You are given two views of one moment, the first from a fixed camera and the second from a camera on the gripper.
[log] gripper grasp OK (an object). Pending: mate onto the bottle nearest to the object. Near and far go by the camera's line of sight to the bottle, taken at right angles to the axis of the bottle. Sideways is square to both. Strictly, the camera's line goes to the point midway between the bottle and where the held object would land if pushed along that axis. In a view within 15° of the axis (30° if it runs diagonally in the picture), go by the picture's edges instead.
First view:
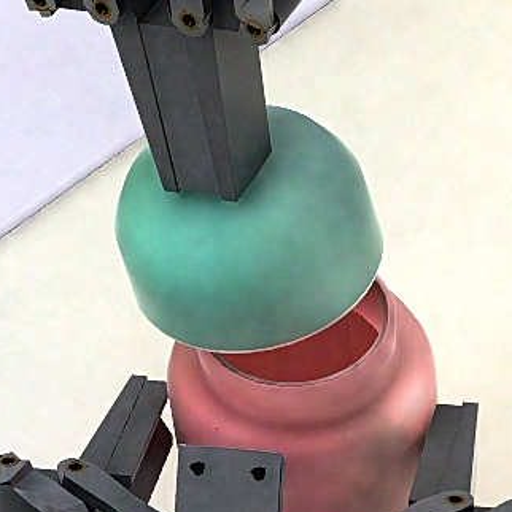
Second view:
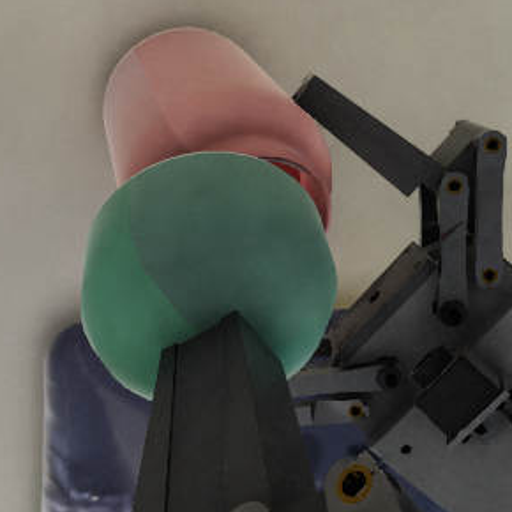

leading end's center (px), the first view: [258, 264]

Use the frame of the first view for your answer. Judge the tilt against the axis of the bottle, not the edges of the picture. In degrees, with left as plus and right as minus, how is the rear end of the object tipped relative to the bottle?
+8°

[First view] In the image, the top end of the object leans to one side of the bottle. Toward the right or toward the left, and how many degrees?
Toward the left, 8°
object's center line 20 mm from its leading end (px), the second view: [209, 293]
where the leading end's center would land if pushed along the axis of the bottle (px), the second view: [200, 239]
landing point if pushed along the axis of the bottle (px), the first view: [260, 279]
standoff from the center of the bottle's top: 6 mm
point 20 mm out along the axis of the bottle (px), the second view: [269, 264]
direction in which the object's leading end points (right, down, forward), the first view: [0.23, 0.67, 0.70]
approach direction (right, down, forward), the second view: [-0.24, -0.43, 0.87]
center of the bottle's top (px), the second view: [251, 230]
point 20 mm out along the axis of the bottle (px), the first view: [288, 267]
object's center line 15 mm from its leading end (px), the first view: [246, 227]

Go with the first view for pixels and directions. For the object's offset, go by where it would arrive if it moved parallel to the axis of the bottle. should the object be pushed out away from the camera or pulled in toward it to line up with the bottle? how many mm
pulled in toward the camera, 15 mm

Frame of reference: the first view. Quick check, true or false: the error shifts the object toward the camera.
False

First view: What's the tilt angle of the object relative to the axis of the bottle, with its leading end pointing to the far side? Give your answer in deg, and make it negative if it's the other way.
-5

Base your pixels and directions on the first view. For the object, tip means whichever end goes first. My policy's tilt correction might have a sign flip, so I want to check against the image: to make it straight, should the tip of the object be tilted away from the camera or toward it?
The tip should be tilted away from the camera.

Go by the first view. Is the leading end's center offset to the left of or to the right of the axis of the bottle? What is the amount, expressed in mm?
8 mm left

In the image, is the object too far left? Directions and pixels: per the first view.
Yes
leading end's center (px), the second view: [204, 249]
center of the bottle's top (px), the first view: [293, 314]

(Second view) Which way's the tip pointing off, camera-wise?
Toward the camera.

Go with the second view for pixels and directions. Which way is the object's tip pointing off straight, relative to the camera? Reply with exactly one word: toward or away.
toward
